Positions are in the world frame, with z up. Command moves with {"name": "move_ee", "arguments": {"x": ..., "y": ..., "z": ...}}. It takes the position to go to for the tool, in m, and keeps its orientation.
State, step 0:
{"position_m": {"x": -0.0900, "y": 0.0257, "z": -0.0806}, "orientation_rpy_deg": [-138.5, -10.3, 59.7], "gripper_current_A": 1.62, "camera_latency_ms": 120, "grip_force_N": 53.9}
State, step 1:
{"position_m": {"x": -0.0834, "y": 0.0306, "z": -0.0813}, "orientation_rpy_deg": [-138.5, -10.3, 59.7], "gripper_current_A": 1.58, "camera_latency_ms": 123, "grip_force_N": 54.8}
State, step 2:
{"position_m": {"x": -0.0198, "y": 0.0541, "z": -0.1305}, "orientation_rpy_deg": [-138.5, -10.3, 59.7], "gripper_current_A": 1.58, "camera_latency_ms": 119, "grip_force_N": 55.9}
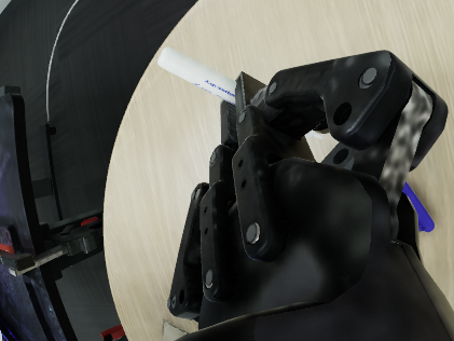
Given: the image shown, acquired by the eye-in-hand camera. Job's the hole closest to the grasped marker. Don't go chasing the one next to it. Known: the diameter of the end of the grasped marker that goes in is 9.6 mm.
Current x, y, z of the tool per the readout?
{"x": -0.0198, "y": 0.0541, "z": -0.1305}
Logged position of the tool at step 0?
{"x": -0.0900, "y": 0.0257, "z": -0.0806}
